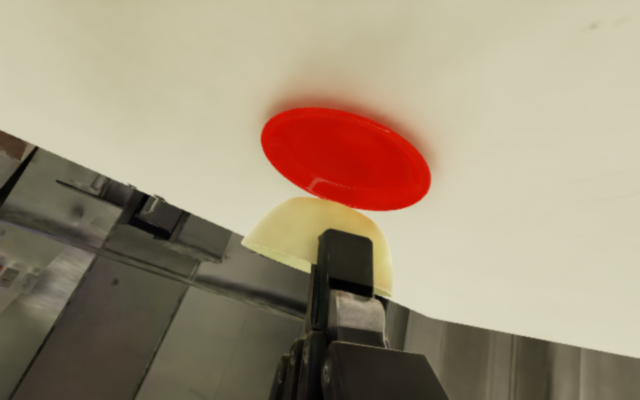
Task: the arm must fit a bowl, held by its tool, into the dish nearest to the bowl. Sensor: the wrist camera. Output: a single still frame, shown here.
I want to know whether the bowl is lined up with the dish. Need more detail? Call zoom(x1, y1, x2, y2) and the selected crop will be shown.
zoom(220, 0, 520, 300)
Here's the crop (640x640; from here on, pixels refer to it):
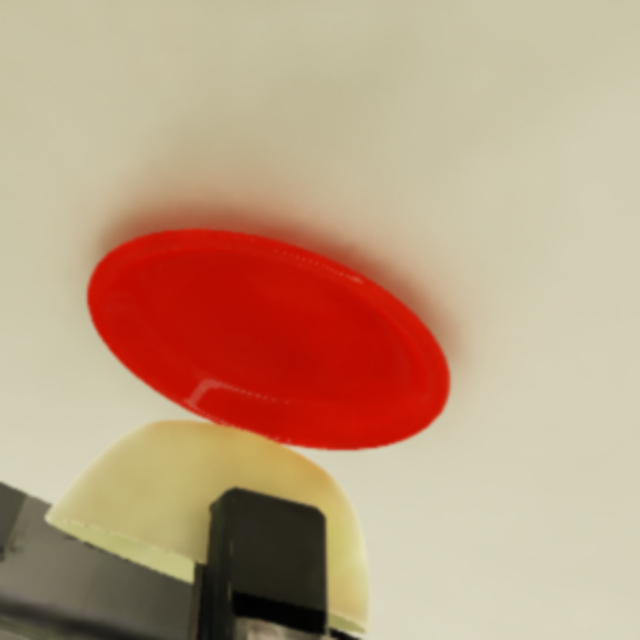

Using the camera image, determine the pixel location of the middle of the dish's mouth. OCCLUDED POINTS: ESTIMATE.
[256, 362]

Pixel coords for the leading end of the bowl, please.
[247, 448]

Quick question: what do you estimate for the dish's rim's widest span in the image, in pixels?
336 px

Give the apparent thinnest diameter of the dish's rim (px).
165 px

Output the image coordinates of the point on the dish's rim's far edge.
[238, 422]

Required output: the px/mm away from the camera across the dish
1.8

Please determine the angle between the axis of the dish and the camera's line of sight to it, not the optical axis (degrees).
62°

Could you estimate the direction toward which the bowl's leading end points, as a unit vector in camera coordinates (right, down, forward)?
[0.32, -0.90, 0.28]

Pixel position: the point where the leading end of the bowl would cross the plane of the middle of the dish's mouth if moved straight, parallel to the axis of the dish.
[272, 373]

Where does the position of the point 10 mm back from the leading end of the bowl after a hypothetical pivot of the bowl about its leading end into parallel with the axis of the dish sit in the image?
[236, 483]

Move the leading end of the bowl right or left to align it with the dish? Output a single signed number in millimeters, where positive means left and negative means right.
+5

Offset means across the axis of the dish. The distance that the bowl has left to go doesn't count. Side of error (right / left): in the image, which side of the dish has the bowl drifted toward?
Right

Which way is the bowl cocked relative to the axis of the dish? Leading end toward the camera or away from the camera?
toward

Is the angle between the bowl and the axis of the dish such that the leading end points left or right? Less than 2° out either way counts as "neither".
neither
